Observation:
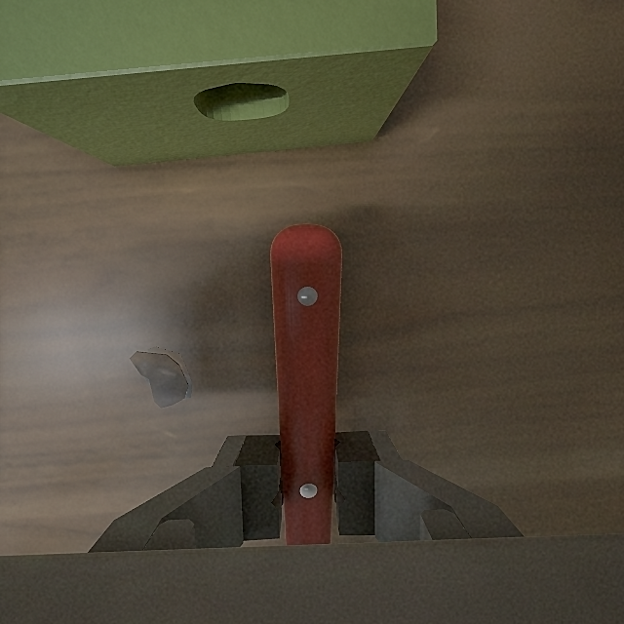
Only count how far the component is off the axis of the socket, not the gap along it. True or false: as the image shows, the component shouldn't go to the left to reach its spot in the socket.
False

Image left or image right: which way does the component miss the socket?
Image right

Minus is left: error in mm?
11 mm

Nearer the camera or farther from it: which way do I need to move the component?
Farther from it.

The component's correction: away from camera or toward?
Away from the camera.

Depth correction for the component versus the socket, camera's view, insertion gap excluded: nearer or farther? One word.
farther

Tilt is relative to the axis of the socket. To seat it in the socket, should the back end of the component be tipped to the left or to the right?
right
